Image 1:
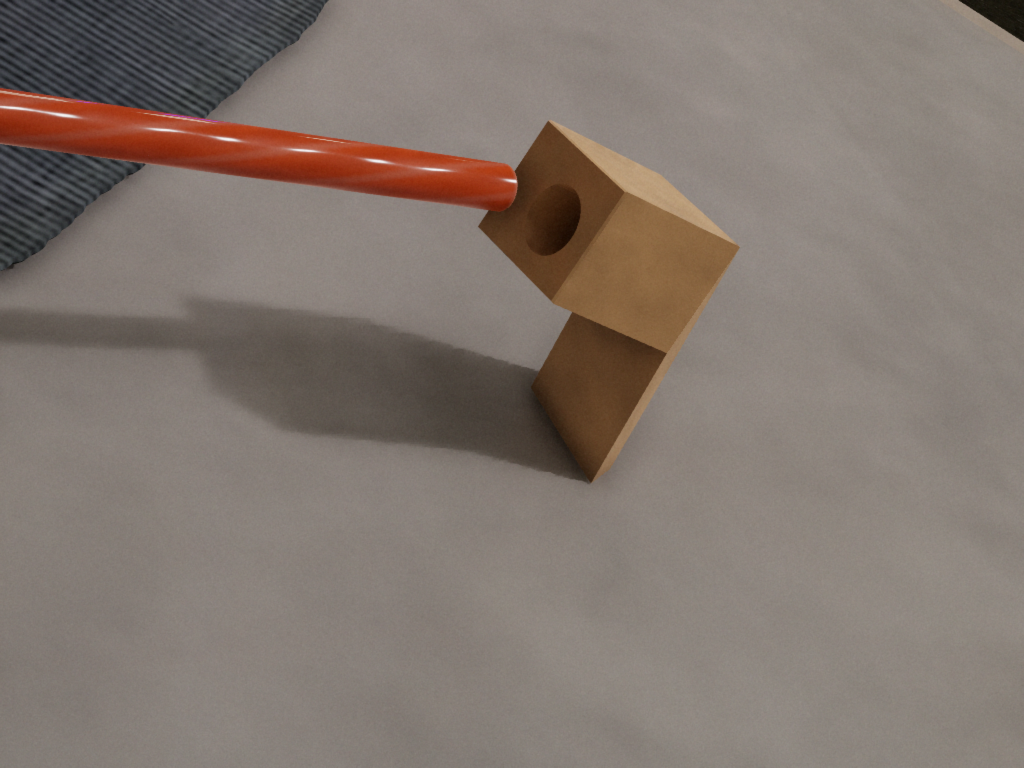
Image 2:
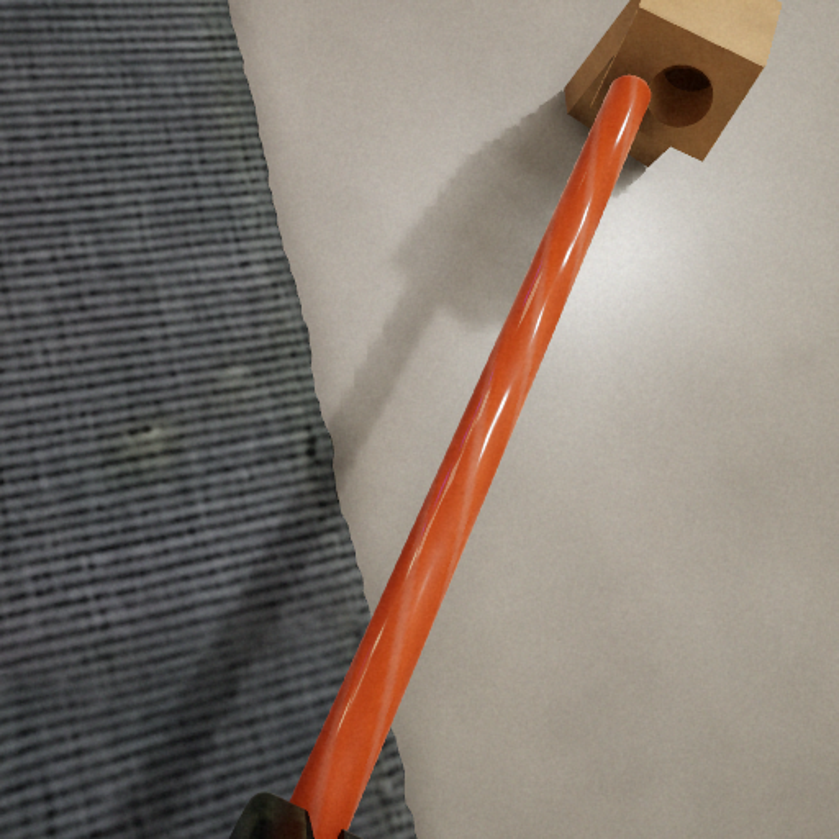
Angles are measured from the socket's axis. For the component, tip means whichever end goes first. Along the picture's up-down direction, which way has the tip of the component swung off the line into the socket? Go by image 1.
Upward

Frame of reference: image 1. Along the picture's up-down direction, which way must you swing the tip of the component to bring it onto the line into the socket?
Downward

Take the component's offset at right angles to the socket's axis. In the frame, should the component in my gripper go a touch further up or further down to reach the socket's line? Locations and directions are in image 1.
down

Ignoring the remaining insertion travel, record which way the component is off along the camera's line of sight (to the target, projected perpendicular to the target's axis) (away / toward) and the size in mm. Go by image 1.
Away, 9.5 mm
